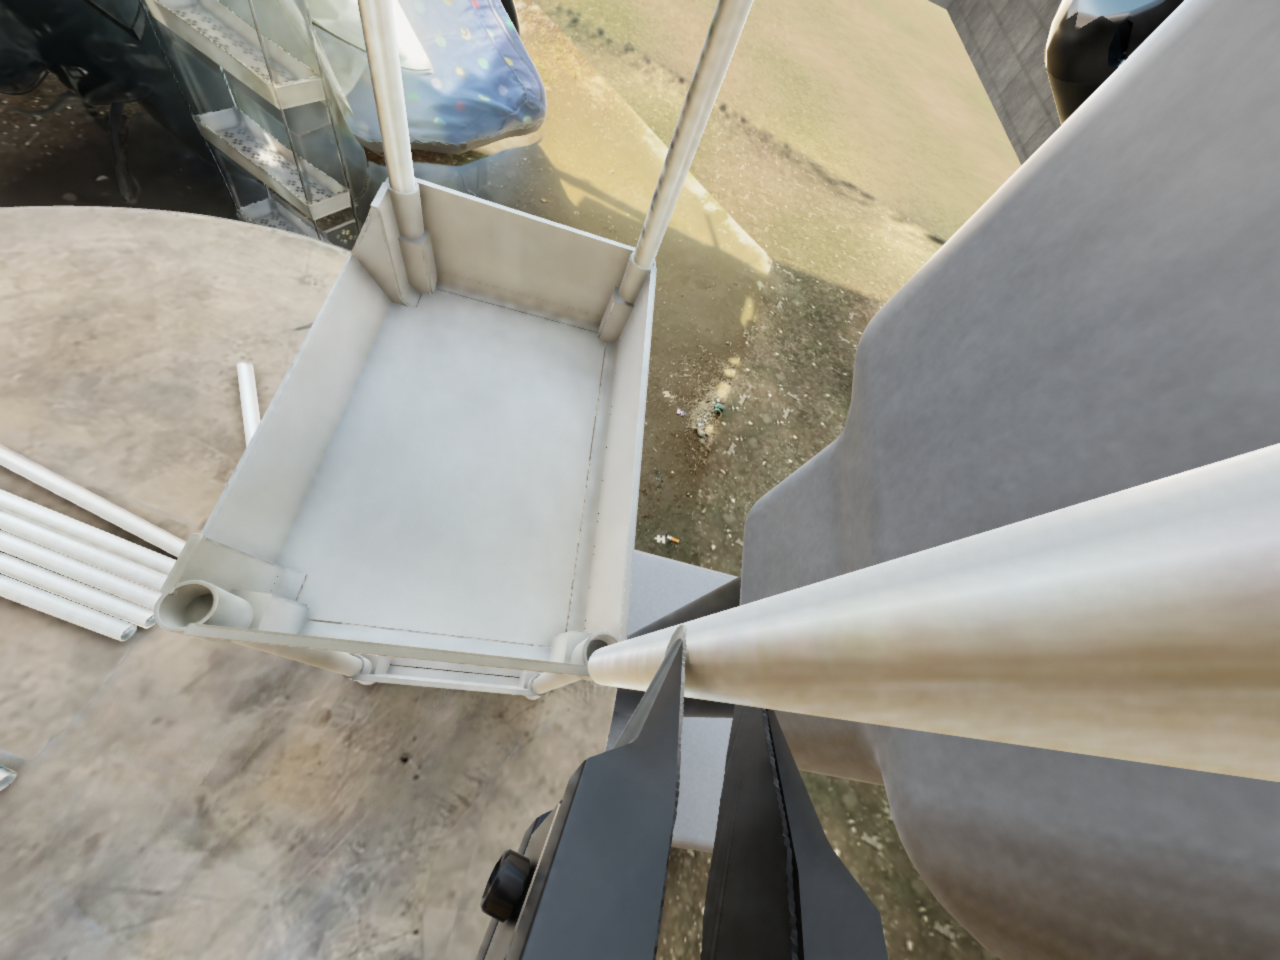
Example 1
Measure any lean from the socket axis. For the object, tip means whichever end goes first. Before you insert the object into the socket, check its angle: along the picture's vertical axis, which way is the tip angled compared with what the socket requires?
Up
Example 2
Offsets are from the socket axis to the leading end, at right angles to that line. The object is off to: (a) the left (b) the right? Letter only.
a
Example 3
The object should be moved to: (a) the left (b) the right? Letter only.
b
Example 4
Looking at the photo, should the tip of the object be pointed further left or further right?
It should be pointed further left.
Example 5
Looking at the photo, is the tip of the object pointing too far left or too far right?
It's pointing too far right.
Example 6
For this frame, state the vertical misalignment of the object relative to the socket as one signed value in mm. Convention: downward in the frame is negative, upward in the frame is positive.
-6.2 mm
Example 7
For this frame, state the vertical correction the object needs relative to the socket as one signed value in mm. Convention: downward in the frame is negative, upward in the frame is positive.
+6.2 mm
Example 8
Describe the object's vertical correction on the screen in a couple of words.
Move it up
